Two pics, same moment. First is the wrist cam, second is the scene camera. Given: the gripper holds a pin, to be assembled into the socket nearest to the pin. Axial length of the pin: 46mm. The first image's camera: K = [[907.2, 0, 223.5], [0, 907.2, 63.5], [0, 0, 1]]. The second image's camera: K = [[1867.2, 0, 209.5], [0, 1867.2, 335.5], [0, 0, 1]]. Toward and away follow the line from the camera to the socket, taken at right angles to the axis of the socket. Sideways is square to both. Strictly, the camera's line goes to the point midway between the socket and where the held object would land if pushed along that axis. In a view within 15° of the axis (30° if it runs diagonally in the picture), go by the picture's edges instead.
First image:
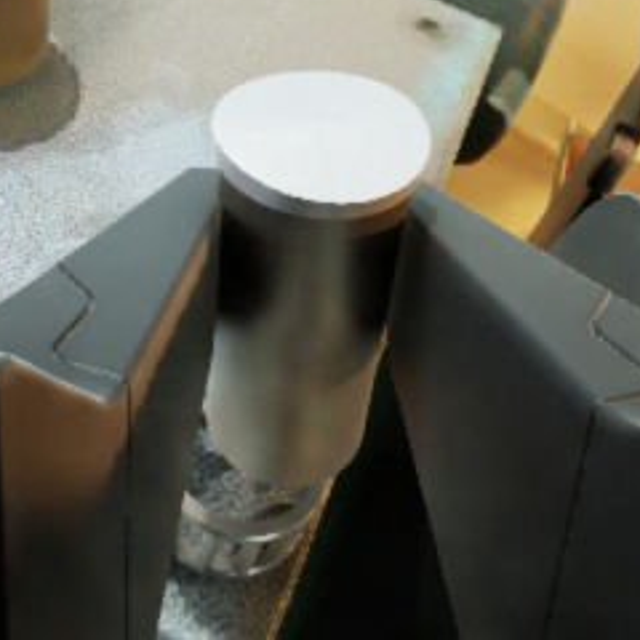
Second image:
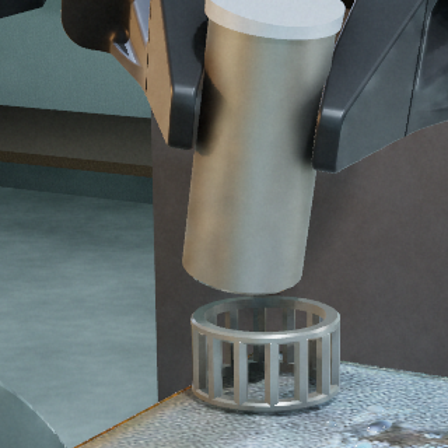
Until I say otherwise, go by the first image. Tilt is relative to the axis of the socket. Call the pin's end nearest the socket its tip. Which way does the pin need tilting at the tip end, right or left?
Left
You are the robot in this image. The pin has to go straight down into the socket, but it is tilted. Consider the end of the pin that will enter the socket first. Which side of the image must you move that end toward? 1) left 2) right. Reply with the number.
1
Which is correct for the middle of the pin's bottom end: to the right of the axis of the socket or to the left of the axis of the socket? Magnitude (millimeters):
right, 3.6 mm
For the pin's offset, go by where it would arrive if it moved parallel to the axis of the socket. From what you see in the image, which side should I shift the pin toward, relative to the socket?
The left
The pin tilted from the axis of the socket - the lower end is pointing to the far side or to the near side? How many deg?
near side, 5.1°
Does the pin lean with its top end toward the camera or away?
away
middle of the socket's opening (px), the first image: x=242, y=440
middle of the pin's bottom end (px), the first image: x=284, y=417
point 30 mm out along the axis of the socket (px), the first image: x=295, y=313
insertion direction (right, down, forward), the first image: [-0.18, 0.74, 0.65]
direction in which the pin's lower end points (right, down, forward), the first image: [-0.04, 0.84, 0.54]
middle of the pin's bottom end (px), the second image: x=241, y=270
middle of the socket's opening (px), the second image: x=265, y=315
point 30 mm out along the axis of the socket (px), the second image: x=264, y=135
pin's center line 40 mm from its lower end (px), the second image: x=270, y=36
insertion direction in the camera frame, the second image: [0.01, 0.96, 0.28]
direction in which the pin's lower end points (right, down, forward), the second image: [-0.11, 0.89, 0.44]
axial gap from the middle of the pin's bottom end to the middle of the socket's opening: 7.5 mm
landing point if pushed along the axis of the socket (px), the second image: x=242, y=314
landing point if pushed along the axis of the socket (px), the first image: x=271, y=444
